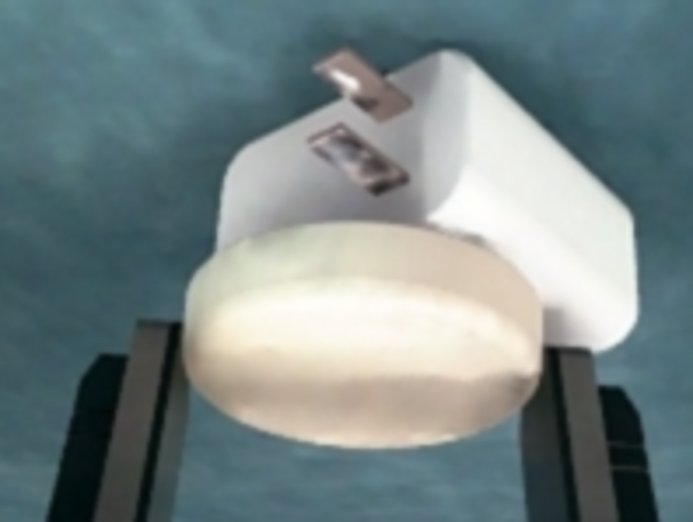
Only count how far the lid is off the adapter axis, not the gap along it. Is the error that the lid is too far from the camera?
No

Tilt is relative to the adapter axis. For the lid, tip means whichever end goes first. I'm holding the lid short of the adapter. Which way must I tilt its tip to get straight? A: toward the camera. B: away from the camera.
A

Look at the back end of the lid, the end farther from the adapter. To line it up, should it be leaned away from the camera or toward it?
Away

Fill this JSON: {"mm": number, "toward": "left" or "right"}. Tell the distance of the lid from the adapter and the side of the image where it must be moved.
{"mm": 10.2, "toward": "right"}

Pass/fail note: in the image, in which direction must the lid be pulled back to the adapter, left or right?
Right

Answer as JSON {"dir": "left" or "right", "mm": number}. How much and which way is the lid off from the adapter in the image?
{"dir": "left", "mm": 10.2}
